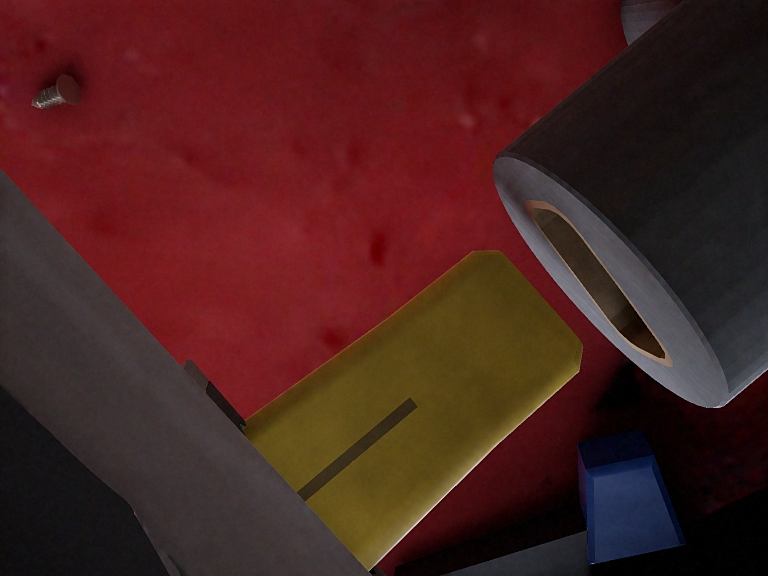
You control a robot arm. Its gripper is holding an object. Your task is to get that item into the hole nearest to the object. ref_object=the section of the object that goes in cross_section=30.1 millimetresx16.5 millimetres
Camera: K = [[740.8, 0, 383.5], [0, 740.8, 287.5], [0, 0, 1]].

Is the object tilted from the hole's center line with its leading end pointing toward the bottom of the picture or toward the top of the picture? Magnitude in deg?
0 degrees

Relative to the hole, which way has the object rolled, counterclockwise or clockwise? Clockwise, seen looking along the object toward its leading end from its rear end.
Counterclockwise

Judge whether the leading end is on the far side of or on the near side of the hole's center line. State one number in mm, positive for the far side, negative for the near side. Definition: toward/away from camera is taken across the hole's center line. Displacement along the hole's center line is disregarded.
+4.8

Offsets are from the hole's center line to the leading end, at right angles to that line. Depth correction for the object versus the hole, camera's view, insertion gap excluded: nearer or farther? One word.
nearer

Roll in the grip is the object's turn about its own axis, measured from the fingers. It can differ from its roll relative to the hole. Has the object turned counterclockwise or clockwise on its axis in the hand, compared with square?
Counterclockwise
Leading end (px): [538, 299]
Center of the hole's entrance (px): [596, 282]
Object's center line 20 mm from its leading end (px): [449, 373]
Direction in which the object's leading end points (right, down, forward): [0.77, -0.64, 0.02]
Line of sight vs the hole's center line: 77 degrees
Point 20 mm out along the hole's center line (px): [504, 359]
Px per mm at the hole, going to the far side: 1.4
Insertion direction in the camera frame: [0.77, -0.64, 0.01]
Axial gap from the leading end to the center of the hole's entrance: 8.4 mm
